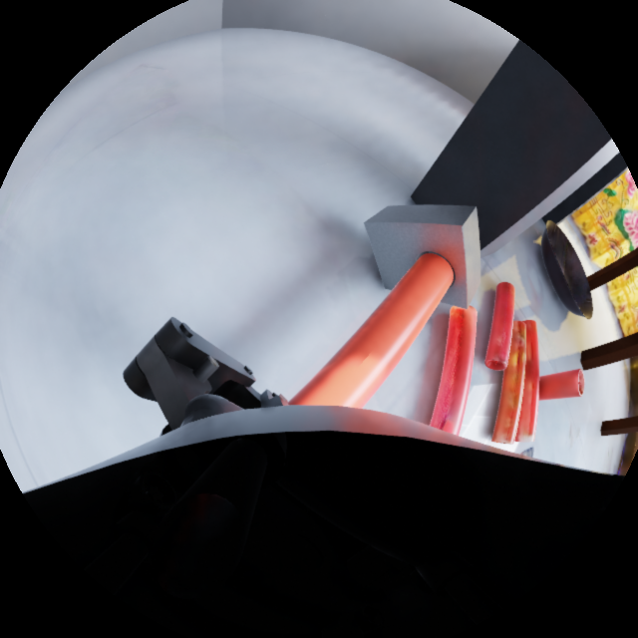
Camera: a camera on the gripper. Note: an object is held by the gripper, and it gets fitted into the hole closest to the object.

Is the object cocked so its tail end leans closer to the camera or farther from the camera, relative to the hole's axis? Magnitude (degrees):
1 degree farther
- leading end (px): (435, 270)
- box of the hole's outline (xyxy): [414, 251, 455, 290]
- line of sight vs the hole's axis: 42 degrees
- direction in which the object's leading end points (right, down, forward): [0.68, -0.65, 0.33]
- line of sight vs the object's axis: 43 degrees
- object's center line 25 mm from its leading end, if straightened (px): (423, 285)
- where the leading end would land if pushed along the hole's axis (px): (435, 270)
